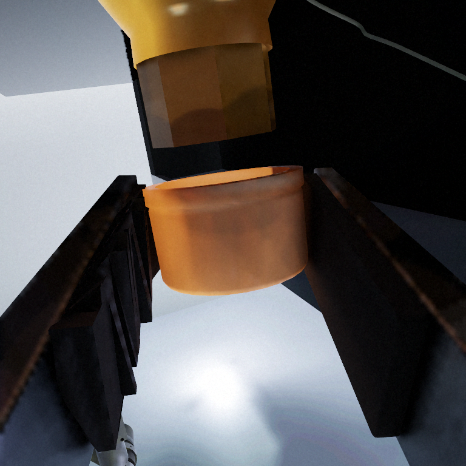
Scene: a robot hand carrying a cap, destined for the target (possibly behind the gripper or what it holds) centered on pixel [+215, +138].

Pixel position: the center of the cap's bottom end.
x=222, y=176
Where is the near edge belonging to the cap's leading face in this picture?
x=223, y=184
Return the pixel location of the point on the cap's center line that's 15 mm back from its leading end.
x=232, y=250
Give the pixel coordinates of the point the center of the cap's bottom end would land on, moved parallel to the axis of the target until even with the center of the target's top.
x=216, y=140
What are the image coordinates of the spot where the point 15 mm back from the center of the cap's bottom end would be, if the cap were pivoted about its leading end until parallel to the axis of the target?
x=233, y=248
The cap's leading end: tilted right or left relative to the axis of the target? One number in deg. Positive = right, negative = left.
0
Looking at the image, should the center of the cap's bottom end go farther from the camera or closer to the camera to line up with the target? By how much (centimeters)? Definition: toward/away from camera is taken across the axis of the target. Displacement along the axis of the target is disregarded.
Can't tell exactly from this view: probably between 0.4 cm closer and 1.2 cm farther. A closer look or another angle would help.
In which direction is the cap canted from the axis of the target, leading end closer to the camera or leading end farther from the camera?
Farther
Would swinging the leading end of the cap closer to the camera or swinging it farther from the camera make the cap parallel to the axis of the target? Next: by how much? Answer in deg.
Closer, 4°
